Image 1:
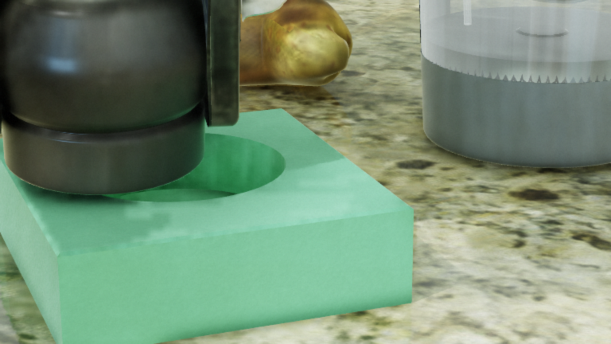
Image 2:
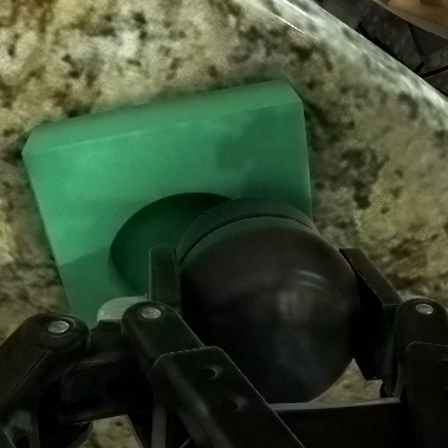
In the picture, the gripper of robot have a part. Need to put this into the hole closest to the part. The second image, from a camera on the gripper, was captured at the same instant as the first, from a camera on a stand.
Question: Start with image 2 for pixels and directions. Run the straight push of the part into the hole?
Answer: No. Tilt the part's tail end 5 degrees away from the viewer, pivoting on its leading end. Move the part 17.0 mm to the left. Then push it straight in.
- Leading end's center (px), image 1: (105, 155)
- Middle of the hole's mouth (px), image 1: (175, 164)
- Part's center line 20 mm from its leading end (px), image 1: (101, 75)
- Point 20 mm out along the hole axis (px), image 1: (172, 84)
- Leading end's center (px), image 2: (249, 268)
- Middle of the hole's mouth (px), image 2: (193, 270)
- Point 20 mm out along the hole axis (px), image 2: (198, 309)
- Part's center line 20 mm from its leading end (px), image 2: (260, 303)
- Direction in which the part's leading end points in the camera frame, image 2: [0.01, -0.39, 0.92]
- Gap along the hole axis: 4.4 mm
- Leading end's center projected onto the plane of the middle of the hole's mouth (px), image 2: (247, 260)
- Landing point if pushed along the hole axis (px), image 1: (106, 172)
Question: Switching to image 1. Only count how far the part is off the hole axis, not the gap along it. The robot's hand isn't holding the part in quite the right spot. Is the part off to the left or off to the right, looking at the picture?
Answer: It's off to the left.
